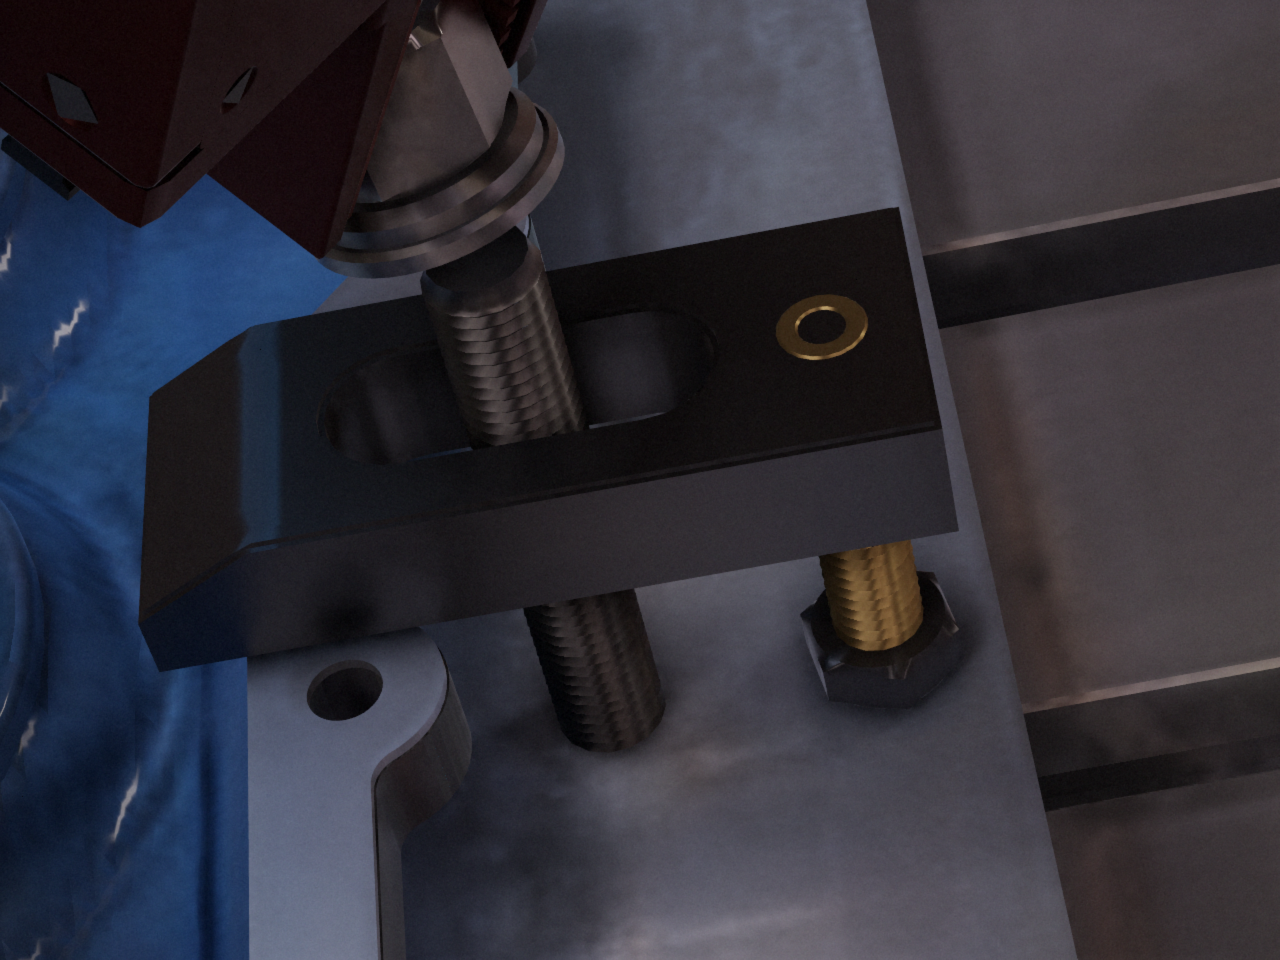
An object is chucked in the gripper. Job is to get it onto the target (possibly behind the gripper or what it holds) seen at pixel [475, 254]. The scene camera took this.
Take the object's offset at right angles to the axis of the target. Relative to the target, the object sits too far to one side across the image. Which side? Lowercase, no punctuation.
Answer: left
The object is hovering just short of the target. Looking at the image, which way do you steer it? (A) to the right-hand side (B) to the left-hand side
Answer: A
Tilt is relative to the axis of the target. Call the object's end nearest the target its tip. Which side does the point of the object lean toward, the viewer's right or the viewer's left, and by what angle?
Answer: The viewer's right, 7°
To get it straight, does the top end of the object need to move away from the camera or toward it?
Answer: Toward
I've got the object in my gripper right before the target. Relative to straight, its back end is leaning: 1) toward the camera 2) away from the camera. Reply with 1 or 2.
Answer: 2
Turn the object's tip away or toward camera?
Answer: away
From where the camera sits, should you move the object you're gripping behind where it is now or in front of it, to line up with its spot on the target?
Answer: In front
